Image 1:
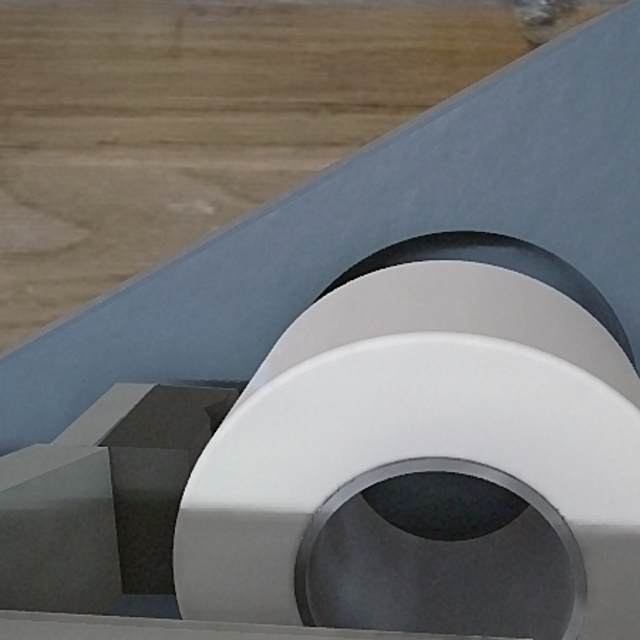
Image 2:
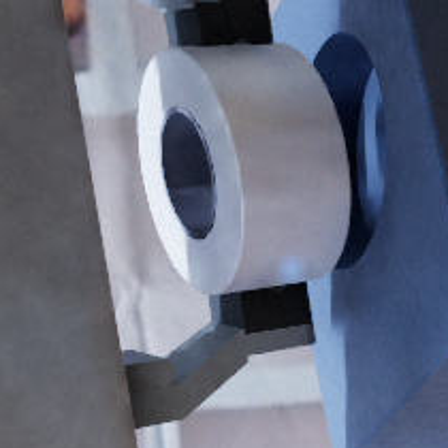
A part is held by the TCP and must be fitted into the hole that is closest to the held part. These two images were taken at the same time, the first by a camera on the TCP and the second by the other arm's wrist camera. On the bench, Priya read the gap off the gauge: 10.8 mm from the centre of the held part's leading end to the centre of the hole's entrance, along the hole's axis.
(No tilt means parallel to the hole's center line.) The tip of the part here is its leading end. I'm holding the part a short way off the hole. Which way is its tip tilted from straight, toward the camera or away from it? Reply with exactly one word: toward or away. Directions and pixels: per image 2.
away
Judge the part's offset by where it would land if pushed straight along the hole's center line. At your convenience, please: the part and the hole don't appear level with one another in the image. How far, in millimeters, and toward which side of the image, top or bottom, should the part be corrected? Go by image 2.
Toward the top, 3.2 mm
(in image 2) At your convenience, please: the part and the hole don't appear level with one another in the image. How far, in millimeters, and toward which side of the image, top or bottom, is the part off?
Toward the bottom, 3.2 mm
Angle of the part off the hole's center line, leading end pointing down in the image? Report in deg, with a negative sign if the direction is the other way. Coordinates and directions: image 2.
-8
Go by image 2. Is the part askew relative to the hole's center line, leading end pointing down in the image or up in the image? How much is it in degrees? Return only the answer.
8° up
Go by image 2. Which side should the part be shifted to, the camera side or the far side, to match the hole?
The far side, 1.1 mm.
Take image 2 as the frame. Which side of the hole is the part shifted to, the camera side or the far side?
The camera side, 1.1 mm.
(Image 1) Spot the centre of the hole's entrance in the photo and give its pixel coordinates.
[460, 413]
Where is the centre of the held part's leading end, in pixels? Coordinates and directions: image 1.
[446, 453]
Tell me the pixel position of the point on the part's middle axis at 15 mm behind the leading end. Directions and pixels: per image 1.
[442, 526]
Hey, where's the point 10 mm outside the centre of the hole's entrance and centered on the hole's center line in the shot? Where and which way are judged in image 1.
[470, 443]
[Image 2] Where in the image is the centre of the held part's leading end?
[294, 163]
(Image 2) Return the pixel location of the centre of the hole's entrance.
[339, 152]
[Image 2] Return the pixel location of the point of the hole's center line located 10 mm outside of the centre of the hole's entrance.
[296, 149]
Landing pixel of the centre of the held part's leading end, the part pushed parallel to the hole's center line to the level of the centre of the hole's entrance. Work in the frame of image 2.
[341, 166]
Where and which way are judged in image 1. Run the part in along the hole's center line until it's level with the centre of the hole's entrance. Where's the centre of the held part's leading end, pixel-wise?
[438, 420]
